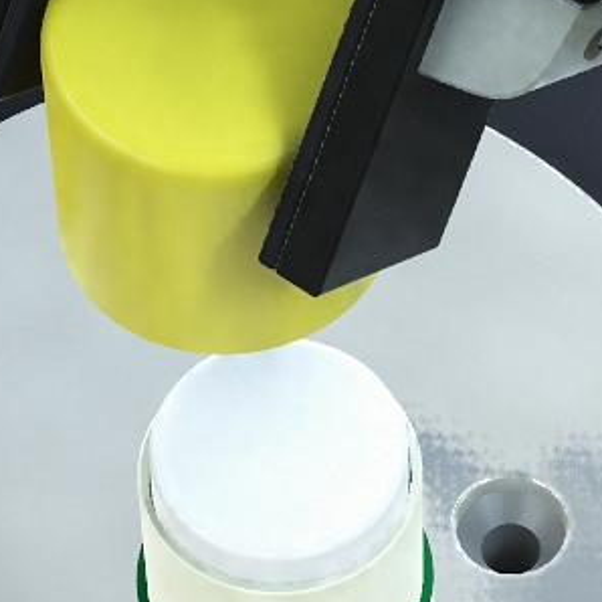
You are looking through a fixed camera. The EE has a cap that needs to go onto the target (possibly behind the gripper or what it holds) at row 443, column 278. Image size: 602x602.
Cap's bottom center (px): x=227, y=214
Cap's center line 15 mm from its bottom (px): x=220, y=121
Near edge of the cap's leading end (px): x=234, y=356
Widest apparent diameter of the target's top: 259 px
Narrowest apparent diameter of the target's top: 220 px
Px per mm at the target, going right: 10.6
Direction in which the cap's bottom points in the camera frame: [-0.01, 0.55, 0.83]
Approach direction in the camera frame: [-0.01, 0.54, 0.84]
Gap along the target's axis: 19.6 mm
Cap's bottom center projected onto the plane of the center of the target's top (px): x=234, y=327
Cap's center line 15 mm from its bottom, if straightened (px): x=221, y=122
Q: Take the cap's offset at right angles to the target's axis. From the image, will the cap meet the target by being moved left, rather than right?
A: No
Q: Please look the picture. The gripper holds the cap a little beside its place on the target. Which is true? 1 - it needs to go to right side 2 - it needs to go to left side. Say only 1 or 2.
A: 1
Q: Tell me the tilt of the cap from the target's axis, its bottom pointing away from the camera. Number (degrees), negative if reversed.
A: -1
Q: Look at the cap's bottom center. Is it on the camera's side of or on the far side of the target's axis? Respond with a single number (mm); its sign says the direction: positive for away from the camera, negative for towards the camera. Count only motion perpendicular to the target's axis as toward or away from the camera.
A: +13.2
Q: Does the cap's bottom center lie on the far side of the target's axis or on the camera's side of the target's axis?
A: Far side
